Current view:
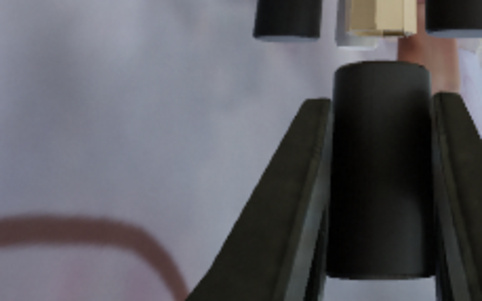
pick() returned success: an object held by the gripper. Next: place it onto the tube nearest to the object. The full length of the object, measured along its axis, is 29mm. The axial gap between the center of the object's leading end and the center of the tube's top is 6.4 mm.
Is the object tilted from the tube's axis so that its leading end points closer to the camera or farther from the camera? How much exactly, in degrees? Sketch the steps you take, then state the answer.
If it were straight, the object would be seen about 87° from end-on
It's seen about 79° from end-on
Its tail end leans 87 - 79 = 8° closer to the camera, so its leading end points farther from the camera
=> 8 degrees farther
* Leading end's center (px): (382, 70)
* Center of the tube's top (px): (380, 33)
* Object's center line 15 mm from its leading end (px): (382, 165)
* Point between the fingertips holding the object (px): (381, 118)
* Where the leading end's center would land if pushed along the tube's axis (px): (382, 33)
